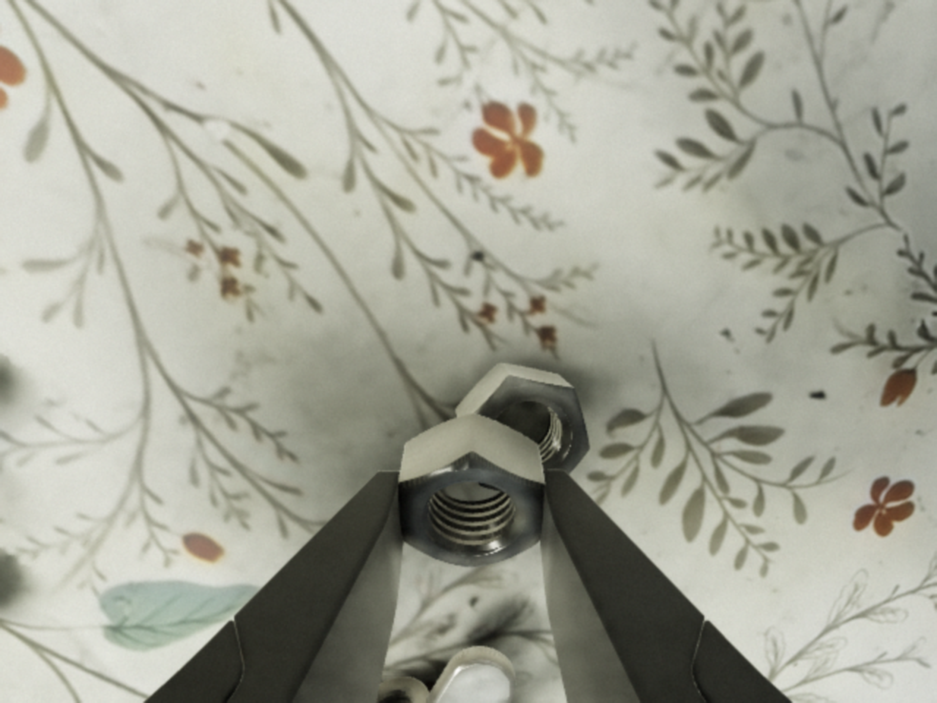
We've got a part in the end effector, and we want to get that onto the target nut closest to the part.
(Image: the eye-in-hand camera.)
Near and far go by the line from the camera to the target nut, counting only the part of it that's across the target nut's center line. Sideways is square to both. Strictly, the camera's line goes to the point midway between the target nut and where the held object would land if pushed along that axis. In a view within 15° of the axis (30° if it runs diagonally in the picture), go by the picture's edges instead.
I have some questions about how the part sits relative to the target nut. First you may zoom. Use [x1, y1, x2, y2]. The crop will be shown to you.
[250, 253, 700, 703]
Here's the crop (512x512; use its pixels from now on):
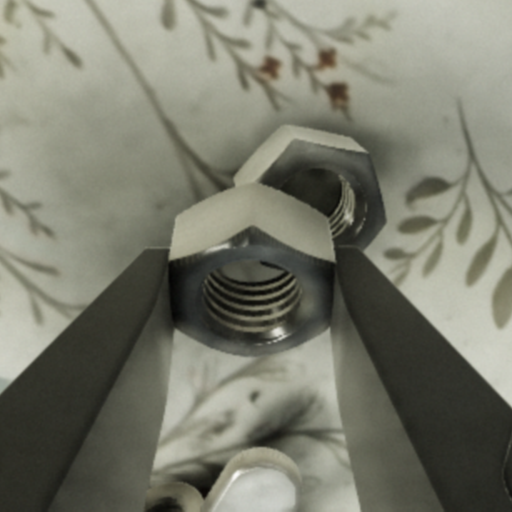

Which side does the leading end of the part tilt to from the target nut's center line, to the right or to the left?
Right

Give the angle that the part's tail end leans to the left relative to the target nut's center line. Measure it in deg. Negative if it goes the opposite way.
14

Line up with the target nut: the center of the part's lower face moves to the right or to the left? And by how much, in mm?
Right, 12 mm

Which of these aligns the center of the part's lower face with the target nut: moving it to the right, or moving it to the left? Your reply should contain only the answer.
Right

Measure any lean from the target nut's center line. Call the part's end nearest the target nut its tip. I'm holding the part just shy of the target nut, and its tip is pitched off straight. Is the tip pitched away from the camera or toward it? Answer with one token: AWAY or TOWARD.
TOWARD
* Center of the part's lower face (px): (251, 244)
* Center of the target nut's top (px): (316, 212)
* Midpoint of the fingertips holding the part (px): (245, 275)
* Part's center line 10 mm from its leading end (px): (251, 292)
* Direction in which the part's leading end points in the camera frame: [0.01, -0.49, 0.87]
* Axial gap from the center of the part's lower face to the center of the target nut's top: 4 mm
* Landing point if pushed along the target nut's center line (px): (248, 232)
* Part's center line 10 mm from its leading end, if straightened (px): (261, 275)
